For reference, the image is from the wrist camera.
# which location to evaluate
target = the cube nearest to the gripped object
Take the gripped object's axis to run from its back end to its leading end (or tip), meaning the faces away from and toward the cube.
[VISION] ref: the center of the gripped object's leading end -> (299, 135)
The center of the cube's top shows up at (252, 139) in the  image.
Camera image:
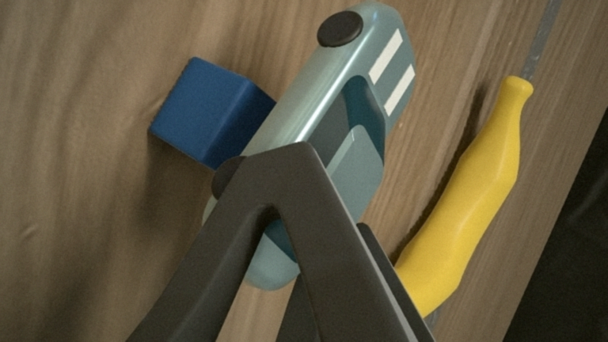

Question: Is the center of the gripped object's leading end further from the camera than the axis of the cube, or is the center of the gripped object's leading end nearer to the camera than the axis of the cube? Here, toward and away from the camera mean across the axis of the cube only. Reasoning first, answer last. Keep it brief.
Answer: Leading end at (299, 135), cube at (252, 139)
Gap along the axis ≈ 19.5 mm
Pushed straight on, it lands at (248, 110)
Its miss has a component of 16.1 px nearer to the camera
Scale that way ≈ 2.6 px/mm
Offset = 16.1 / 2.6 = 6.2 mm
Final answer: nearer

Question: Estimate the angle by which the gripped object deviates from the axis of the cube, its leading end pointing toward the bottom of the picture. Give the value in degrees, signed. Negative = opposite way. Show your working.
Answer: Leading end at (299, 135)
20 mm back along its center line: (367, 156)
If it were straight, that would be at (363, 165)
The difference has a component of 9.7 px toward the top of the picture
At about 4.55 px/mm, that's 9.7 / 4.55 = 2.1 mm
Its back end leans asin(2.1 / 20) = 6° that way, so its leading end points toward the bottom of the picture
Final answer: 6

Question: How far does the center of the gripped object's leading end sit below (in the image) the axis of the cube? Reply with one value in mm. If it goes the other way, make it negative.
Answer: -6.4

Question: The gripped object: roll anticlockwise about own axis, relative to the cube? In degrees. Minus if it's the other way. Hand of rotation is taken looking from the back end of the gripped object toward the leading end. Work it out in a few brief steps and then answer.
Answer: Across its leading end, its midline runs from (242, 219) to (350, 60)
Matched to the cube, that would run from (255, 228) to (342, 46)
So it's rolled about 12° clockwise
Final answer: -12

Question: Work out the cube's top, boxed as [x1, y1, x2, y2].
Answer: [196, 76, 299, 194]

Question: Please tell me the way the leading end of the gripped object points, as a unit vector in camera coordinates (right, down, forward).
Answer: [-0.75, -0.28, 0.60]

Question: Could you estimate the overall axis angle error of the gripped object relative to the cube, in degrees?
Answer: 6°
